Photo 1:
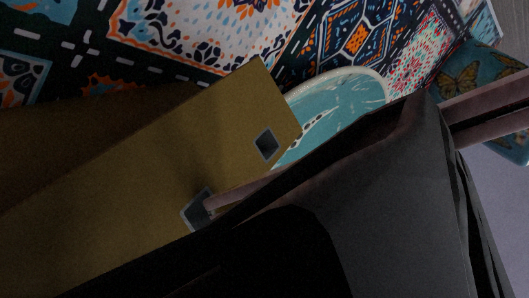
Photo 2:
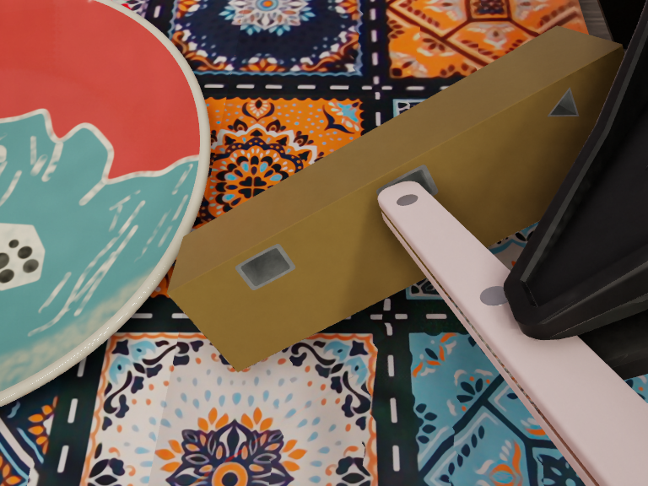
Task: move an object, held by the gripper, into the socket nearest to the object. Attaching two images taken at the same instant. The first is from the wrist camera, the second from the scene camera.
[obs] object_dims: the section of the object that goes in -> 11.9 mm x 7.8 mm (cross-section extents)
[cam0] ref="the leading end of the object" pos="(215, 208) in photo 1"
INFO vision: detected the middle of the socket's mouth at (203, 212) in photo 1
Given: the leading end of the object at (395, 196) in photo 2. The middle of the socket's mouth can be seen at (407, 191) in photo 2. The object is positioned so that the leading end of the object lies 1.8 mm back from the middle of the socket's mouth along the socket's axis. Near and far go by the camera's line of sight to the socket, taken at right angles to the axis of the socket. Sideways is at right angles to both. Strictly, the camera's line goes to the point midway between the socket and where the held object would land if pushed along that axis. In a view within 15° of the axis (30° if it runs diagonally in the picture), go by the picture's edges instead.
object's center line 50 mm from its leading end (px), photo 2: (481, 293)
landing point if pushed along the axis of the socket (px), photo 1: (211, 209)

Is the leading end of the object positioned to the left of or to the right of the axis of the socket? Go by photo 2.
left
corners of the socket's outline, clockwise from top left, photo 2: (380, 190), (421, 168), (433, 192), (393, 213)
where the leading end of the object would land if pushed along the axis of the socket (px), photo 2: (394, 193)
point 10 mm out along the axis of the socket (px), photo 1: (227, 203)
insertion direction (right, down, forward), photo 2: [-0.09, -0.49, 0.87]
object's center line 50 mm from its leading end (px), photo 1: (354, 158)

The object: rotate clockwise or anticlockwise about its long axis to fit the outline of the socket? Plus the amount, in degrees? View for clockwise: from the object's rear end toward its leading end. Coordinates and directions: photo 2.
anticlockwise, 11.6°

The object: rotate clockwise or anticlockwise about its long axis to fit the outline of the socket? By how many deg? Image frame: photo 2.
anticlockwise, 11.6°
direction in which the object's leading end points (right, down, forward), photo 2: [-0.22, -0.45, 0.87]
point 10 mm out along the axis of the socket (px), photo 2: (415, 206)
